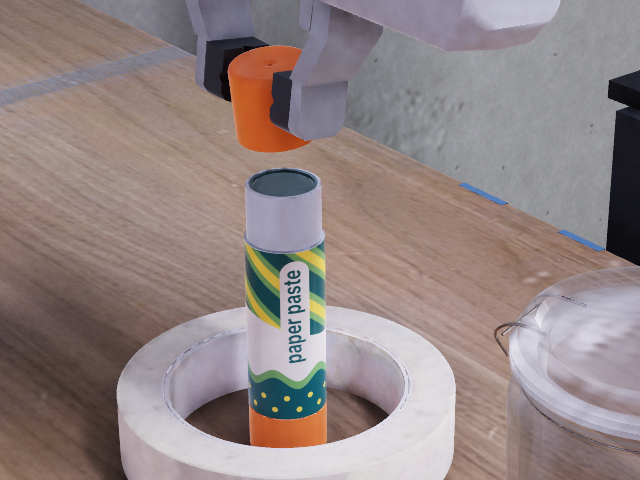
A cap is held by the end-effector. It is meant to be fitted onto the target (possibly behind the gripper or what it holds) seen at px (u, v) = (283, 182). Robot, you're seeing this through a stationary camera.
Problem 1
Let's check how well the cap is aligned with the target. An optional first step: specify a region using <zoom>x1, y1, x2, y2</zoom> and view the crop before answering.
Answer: <zoom>180, 20, 400, 240</zoom>
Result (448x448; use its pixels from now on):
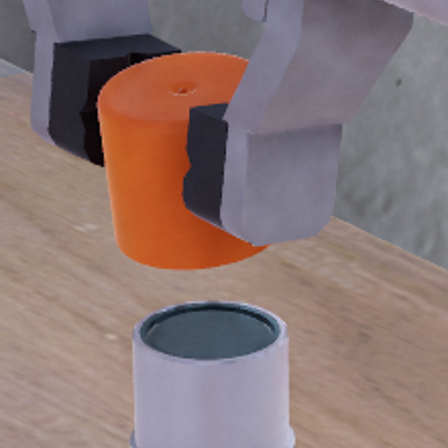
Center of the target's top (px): (209, 330)
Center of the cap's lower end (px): (200, 229)
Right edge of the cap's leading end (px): (286, 220)
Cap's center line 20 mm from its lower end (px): (185, 112)
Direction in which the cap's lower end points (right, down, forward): [0.10, 0.85, 0.52]
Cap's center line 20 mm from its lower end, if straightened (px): (198, 107)
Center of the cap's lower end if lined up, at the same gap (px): (207, 232)
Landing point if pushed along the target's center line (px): (202, 326)
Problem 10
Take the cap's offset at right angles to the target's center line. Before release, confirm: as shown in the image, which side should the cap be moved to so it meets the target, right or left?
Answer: Right
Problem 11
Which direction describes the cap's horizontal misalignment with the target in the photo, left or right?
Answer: Left
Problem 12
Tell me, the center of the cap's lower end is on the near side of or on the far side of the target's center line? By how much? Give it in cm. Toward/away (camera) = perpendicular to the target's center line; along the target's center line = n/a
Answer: Far side, 0.16 cm
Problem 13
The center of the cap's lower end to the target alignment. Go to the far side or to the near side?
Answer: Near side
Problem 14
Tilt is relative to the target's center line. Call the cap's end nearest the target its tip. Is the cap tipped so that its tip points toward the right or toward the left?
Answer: Its tip points toward the right.
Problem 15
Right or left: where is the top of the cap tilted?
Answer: left
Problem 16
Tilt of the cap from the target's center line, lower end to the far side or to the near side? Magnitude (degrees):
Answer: Far side, 5 degrees
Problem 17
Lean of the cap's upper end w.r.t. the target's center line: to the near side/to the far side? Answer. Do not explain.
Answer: Near side
